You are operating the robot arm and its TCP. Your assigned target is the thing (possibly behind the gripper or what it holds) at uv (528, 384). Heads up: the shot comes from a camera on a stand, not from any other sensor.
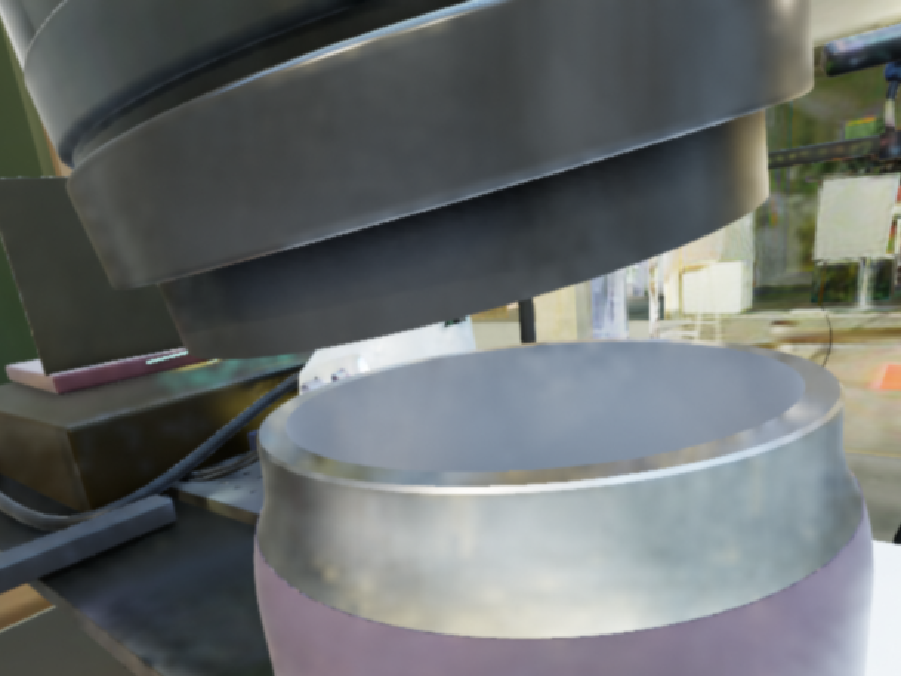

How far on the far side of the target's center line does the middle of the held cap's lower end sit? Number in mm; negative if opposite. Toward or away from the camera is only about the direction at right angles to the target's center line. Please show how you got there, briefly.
Leading end at (460, 258), target at (528, 384)
Gap along the axis ≈ 19.0 mm
Pushed straight in, it lands at (476, 401)
Its miss has a component of 12.2 px nearer to the camera
Scale that way ≈ 1.64 px/mm
Offset = 12.2 / 1.64 = 7.4 mm
Answer: -7.4
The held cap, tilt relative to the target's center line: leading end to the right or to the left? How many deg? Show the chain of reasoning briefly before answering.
Leading end at (460, 258)
20 mm back along its center line: (417, 85)
If it were straight, that would be at (442, 83)
The difference has a component of 23.9 px to the left
At about 8.56 px/mm, that's 23.9 / 8.56 = 2.8 mm
Its back end leans asin(2.8 / 20) = 8° that way, so its leading end points to the right
Answer: Right, 8°
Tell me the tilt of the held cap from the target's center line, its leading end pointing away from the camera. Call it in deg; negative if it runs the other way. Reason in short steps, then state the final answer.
If it were straight, the held cap would be seen about 89° from end-on
It's seen about 83° from end-on
Its back end leans 89 - 83 = 6° nearer to the camera, so its leading end points further from the camera
Answer: 6
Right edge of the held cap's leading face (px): (743, 182)
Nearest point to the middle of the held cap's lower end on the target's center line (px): (517, 251)
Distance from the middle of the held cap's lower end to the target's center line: 10.6 mm
